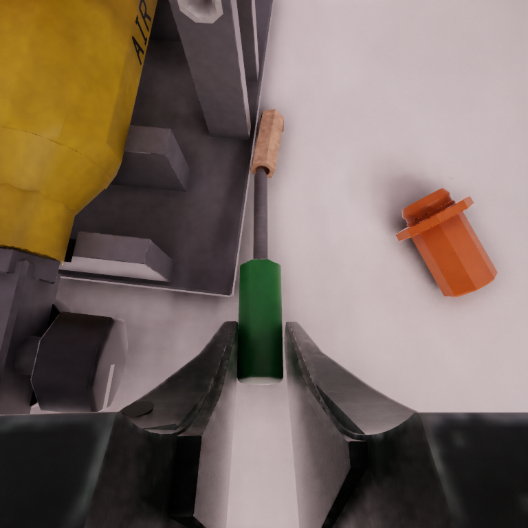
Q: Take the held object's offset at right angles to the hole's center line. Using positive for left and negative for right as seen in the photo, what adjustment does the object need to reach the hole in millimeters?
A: -1 mm
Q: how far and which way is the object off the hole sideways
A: 1 mm left
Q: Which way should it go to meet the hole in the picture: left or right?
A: Right
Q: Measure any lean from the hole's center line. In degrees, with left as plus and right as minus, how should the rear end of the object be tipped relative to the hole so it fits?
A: +8°
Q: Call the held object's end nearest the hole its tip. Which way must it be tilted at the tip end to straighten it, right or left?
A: right
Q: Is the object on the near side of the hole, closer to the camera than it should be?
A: Yes
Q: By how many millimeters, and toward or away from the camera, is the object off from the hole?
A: 2 mm toward the camera.
